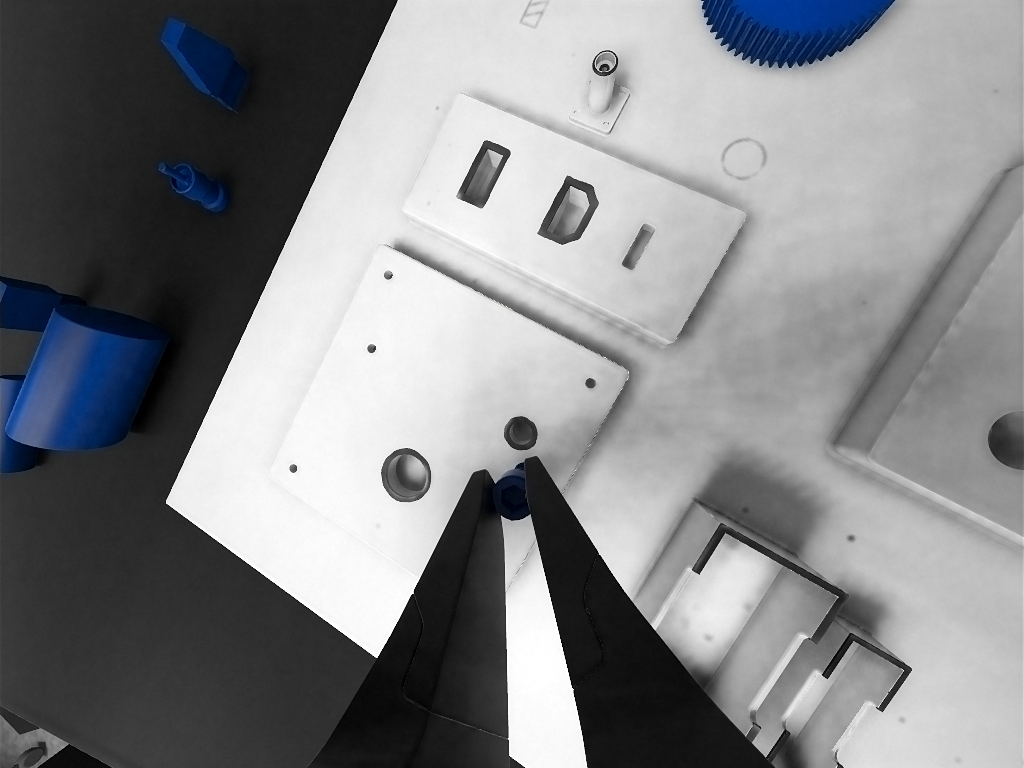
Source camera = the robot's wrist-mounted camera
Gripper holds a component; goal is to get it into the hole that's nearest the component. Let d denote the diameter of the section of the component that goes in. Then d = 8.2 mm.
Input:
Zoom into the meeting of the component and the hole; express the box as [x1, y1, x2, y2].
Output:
[460, 410, 620, 570]
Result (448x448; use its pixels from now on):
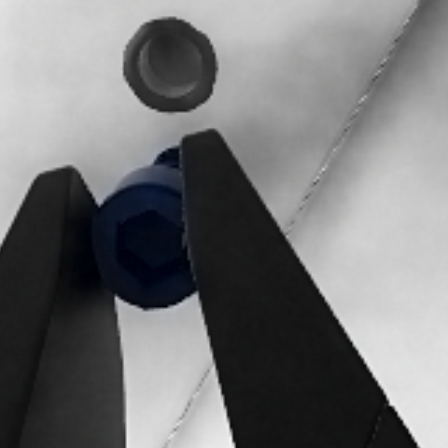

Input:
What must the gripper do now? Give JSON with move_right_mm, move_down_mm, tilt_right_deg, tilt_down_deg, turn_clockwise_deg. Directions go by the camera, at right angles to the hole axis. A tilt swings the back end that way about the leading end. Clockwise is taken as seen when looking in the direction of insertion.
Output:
{"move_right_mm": -1.6, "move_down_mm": -14.6, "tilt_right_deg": 0, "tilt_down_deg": 2, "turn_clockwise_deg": 0}
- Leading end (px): [181, 176]
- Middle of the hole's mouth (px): [169, 66]
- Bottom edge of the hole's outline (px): [169, 99]
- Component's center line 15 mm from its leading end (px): [166, 208]
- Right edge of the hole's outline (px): [202, 66]
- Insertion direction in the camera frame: [0.15, 0.00, 0.99]

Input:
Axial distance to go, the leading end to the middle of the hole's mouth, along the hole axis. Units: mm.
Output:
Unclear from nearly end-on: about 0 to 11 mm. A side view would settle it.
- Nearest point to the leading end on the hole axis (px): [169, 66]
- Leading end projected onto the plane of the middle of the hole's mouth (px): [181, 175]
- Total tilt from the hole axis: 2 deg
